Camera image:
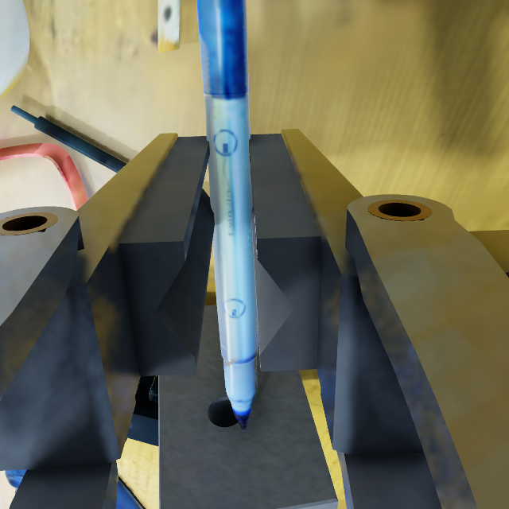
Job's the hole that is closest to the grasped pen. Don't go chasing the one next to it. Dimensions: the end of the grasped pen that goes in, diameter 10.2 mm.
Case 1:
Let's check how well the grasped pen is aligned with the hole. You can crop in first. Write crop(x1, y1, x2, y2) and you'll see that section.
crop(190, 330, 350, 490)
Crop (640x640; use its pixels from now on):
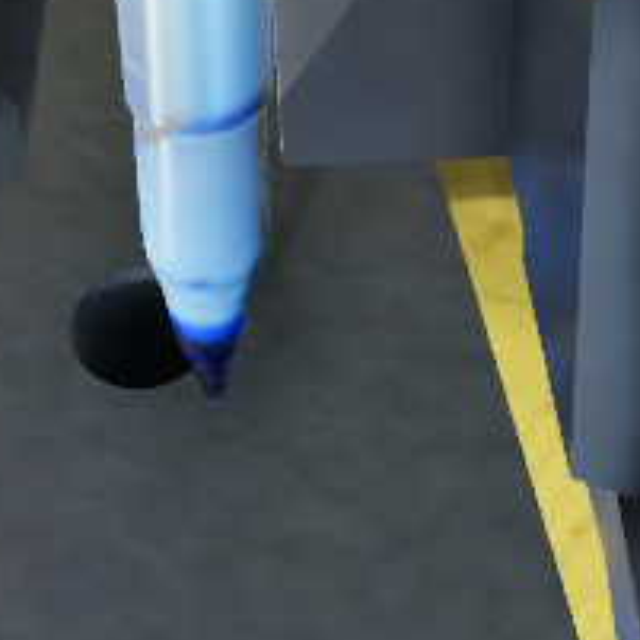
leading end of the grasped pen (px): (215, 402)
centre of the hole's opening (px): (142, 326)
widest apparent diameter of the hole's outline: 144 px
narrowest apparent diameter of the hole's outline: 120 px
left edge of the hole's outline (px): (70, 333)
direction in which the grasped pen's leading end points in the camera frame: [0.03, 0.90, 0.43]
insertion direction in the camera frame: [0.02, 0.80, 0.60]
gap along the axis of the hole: 2 mm
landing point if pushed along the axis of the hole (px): (215, 416)
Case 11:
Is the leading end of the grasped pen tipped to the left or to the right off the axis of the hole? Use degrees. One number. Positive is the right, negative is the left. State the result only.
-1
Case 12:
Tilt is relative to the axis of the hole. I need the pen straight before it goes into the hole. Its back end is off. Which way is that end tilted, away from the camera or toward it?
Away from the camera.
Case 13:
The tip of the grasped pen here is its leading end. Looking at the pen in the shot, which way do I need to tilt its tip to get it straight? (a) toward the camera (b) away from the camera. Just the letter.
b
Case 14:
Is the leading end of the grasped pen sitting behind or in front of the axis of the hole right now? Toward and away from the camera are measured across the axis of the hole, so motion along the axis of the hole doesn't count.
in front
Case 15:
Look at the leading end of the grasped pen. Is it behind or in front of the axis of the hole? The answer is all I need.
in front
